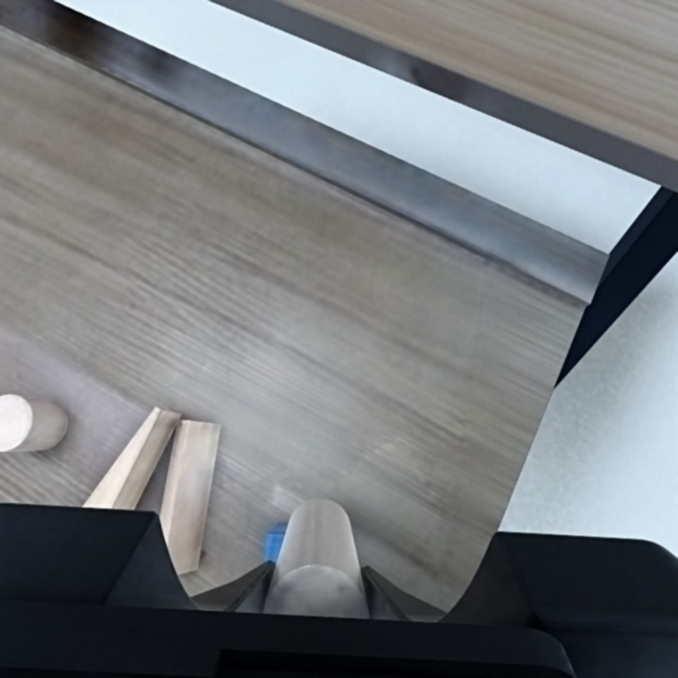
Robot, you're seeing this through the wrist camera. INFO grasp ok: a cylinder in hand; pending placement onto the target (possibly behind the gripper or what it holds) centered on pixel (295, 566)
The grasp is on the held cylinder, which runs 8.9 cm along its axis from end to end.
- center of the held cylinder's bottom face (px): (319, 530)
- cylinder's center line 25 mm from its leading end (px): (318, 547)
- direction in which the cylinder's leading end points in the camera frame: [-0.03, 0.14, 0.99]
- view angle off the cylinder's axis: 15 degrees
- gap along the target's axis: 4.7 mm
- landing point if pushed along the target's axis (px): (320, 528)
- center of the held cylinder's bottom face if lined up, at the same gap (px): (294, 569)
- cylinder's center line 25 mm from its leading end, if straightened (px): (314, 541)

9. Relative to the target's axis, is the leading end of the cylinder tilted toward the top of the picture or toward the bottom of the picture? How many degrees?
5 degrees up

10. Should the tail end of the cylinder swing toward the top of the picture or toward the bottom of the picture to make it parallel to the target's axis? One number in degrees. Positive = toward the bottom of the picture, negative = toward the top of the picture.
-5

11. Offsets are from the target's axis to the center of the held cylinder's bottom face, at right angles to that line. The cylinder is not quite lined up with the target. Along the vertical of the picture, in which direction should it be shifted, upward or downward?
Downward

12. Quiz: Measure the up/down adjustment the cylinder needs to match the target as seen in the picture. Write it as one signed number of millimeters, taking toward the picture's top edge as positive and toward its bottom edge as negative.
-16.5 mm

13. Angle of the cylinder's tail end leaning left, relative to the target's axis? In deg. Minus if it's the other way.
-4
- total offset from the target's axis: 19.9 mm
